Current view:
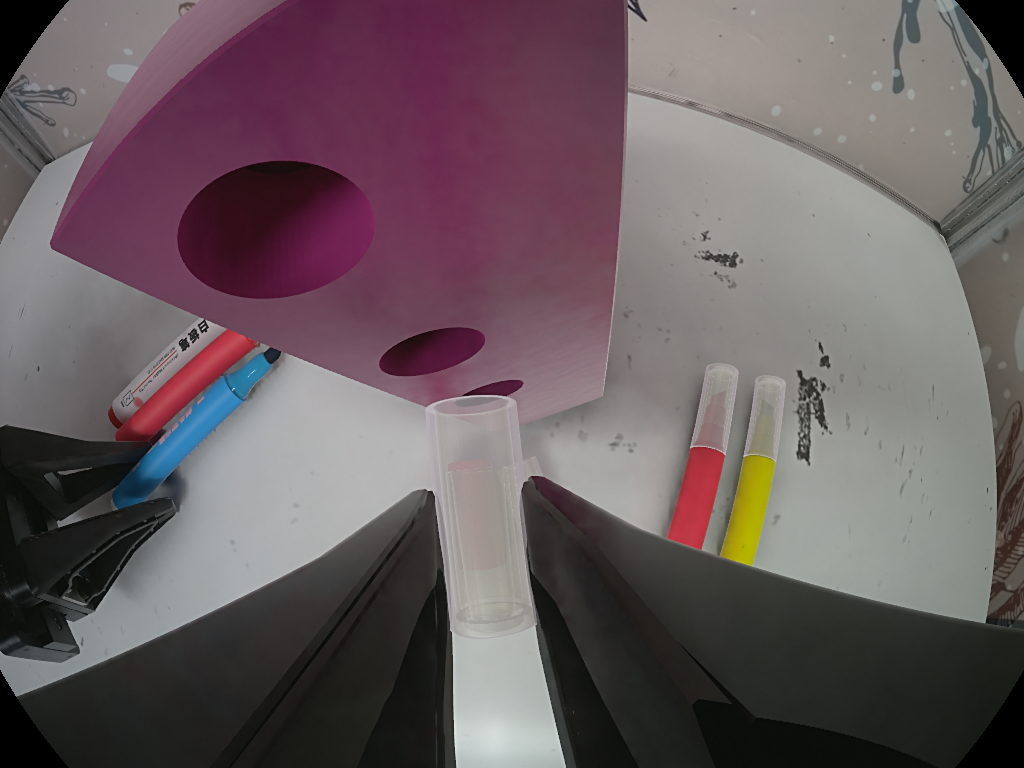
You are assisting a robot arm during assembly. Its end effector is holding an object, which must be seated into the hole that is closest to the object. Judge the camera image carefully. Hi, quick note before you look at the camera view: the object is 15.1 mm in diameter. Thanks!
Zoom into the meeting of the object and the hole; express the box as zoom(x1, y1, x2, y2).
zoom(250, 270, 710, 730)
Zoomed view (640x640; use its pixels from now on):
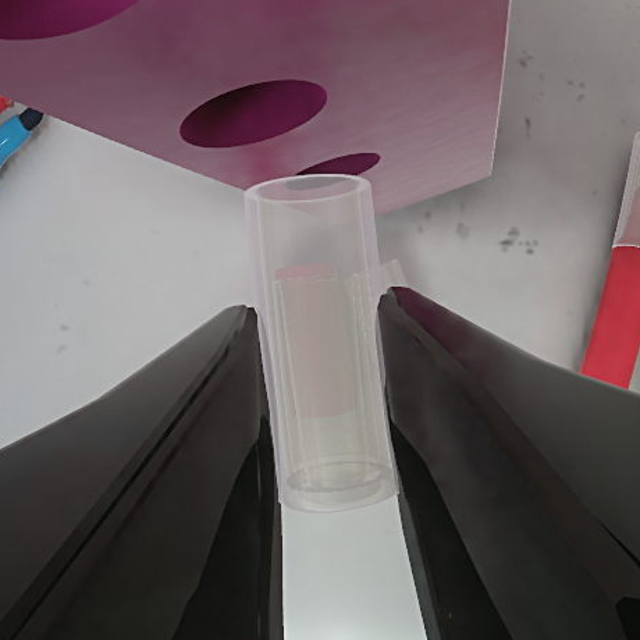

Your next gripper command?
Swing the object's tail end 11 degrees right, pivoting on its leading end. Shift the object 3.5 mm left and 8.6 mm toward the camera. Then push it straight in.

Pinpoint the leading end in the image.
(307, 189)

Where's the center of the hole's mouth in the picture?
(254, 117)

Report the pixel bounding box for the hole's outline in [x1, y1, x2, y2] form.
[179, 79, 327, 147]

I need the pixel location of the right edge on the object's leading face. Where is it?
(370, 183)

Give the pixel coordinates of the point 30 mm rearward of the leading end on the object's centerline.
(333, 441)

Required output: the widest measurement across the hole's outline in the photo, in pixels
152 px

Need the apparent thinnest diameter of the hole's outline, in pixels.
57 px

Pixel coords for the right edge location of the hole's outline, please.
(327, 96)

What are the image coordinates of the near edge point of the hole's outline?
(243, 86)

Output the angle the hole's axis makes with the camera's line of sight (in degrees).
68 degrees

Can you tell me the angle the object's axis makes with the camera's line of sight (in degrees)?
78 degrees

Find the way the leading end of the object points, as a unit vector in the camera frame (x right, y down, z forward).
[-0.11, -0.96, 0.26]

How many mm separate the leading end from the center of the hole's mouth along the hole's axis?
7.3 mm

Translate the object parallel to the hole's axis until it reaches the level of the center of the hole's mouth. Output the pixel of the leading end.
(290, 133)

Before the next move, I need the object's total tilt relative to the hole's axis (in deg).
11 degrees
